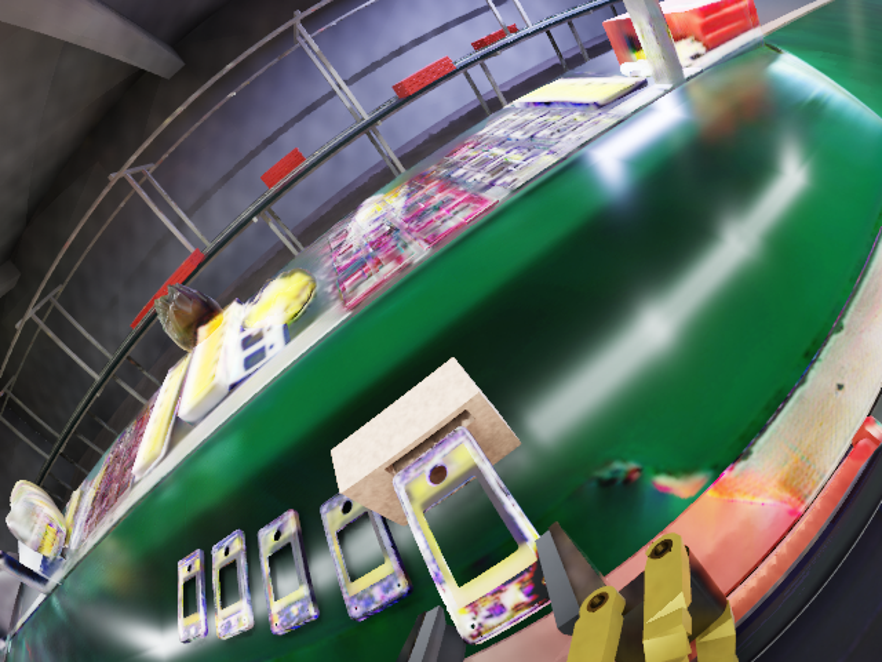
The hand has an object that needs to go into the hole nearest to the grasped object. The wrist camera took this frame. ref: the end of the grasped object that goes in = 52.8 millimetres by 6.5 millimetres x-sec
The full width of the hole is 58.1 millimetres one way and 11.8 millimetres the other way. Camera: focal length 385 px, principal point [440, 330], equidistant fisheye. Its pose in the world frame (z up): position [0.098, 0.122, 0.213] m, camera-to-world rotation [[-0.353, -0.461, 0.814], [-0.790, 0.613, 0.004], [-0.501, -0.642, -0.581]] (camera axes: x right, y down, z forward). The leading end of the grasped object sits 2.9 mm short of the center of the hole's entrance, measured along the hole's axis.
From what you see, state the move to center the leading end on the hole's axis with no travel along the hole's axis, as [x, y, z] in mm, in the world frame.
[0.0, -3.5, 1.9]
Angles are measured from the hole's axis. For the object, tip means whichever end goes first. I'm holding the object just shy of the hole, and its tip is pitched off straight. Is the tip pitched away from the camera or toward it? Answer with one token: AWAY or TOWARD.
TOWARD
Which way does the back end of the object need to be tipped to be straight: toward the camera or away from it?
The back end needs to be tipped toward the camera.
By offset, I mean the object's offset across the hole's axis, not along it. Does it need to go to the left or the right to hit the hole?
right
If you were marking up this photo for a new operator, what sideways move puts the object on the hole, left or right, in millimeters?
Right, 2.8 mm
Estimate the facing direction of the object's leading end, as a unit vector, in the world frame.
[1.00, 0.01, 0.03]
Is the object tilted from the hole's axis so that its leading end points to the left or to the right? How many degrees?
1 deg left
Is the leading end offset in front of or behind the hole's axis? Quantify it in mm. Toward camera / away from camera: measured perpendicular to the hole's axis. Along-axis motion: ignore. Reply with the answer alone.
2.8 mm behind
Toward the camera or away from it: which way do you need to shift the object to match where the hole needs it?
Toward
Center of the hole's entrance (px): [429, 445]
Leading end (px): [428, 453]
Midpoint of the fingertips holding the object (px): [500, 587]
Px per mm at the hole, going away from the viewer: 1.2
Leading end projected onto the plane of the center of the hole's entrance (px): [426, 450]
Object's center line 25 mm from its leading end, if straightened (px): [444, 486]
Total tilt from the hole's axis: 2 deg
